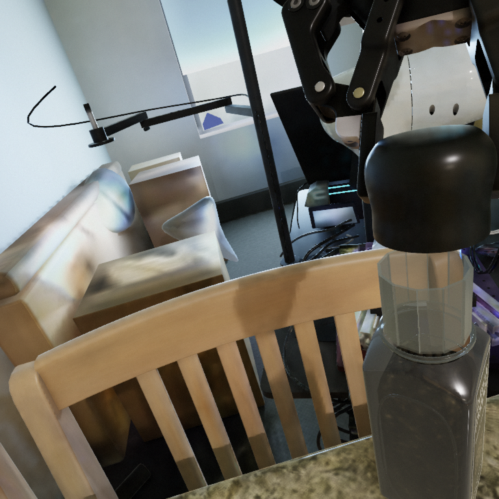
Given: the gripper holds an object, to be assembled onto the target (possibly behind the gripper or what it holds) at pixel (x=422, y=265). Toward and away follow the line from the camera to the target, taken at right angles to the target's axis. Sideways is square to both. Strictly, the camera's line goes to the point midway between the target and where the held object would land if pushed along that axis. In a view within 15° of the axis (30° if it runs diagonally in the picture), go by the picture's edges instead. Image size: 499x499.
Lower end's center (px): [428, 230]
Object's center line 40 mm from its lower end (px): [425, 138]
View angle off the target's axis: 57.6 degrees
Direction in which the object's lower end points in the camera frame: [0.22, 0.90, 0.38]
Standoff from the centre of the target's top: 18.2 mm
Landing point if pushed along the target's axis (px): [429, 264]

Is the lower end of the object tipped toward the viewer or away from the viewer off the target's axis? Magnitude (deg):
Toward, 4.4 degrees

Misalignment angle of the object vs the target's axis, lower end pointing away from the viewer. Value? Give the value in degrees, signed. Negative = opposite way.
-4.4
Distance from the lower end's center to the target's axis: 2.9 mm
